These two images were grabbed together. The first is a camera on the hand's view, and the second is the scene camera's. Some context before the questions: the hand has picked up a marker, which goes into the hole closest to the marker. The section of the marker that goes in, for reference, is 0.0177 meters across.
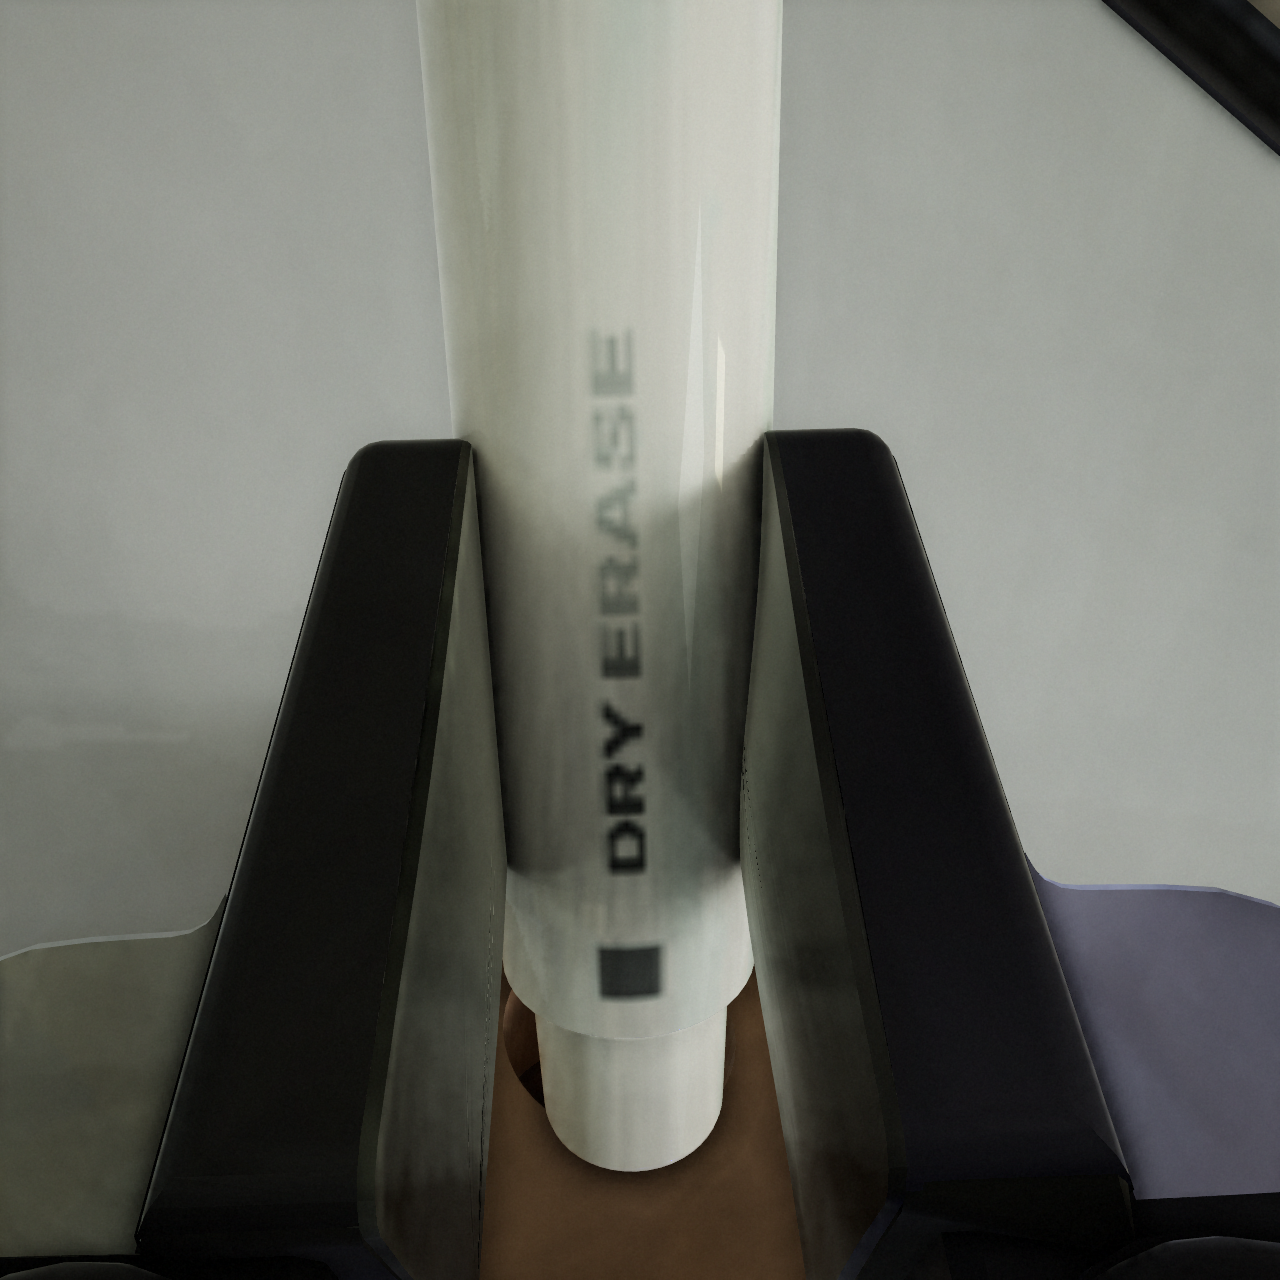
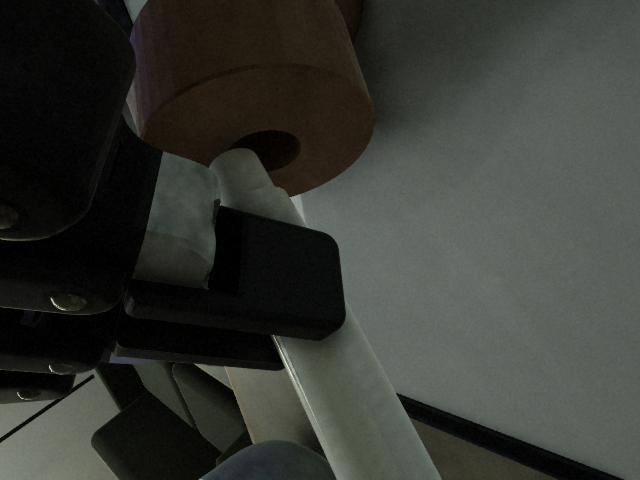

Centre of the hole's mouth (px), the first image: (620, 1024)
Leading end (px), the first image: (633, 1102)
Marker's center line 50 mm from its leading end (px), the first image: (613, 424)
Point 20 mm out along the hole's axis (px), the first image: (653, 854)
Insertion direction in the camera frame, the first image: [-0.13, 0.85, 0.51]
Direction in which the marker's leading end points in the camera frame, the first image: [0.02, 0.94, 0.34]
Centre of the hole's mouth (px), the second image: (264, 153)
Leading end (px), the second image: (232, 163)
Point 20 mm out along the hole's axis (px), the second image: (279, 220)
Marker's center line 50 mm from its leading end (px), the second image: (322, 344)
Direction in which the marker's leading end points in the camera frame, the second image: [-0.46, -0.83, 0.31]
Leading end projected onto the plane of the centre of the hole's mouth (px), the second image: (229, 149)
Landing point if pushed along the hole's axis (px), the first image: (626, 1135)
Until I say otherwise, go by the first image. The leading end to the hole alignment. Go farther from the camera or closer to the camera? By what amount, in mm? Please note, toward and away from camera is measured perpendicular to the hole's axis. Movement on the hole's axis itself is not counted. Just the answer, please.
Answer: Farther, 9.6 mm
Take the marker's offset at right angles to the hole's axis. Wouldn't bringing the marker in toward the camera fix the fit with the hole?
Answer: No
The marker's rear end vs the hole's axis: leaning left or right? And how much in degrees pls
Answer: Left, 10°
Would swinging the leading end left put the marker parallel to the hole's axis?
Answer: Yes
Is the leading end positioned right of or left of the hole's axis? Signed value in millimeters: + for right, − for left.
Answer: 2.3
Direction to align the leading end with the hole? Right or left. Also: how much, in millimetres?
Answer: Left, 2.3 mm
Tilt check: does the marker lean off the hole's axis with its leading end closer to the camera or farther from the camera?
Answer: Closer
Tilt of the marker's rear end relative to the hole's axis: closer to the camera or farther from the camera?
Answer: Farther
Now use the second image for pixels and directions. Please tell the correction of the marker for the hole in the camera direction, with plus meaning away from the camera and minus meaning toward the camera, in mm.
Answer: +4.3 mm
